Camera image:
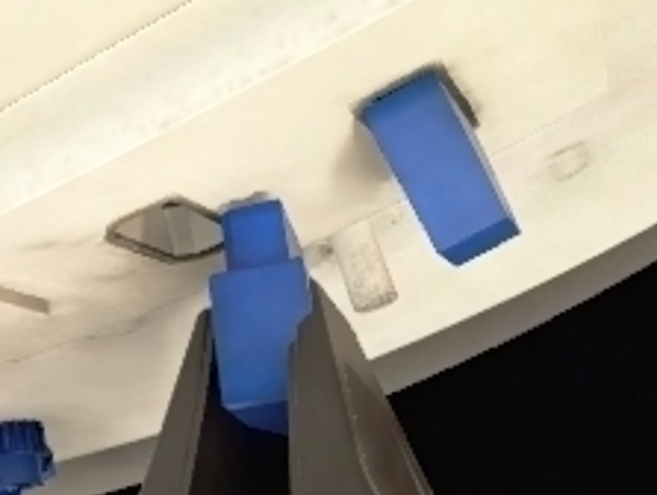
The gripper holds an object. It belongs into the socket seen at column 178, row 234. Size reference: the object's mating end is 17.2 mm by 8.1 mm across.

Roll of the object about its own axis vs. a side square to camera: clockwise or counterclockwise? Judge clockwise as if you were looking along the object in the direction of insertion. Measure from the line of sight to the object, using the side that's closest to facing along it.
Counterclockwise

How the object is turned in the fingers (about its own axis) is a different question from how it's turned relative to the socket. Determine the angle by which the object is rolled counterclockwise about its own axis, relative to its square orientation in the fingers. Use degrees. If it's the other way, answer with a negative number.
-16

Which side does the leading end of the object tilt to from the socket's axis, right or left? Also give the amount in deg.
Right, 7 degrees

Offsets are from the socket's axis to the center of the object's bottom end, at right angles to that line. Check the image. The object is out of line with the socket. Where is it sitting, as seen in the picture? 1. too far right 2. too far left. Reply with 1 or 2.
1

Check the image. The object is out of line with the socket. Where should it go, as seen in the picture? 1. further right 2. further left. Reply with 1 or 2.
2

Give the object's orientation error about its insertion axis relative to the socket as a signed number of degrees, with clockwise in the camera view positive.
16°

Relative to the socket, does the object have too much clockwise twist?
Yes.

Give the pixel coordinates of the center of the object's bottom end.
(262, 232)

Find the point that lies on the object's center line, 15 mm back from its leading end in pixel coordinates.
(278, 336)

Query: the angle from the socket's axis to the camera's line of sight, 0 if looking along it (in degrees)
68 degrees

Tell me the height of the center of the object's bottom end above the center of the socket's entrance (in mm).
3.1 mm

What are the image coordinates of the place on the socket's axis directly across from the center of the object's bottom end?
(183, 255)

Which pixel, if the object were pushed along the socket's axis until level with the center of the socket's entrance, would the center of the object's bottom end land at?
(256, 212)

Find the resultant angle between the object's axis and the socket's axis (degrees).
9 degrees
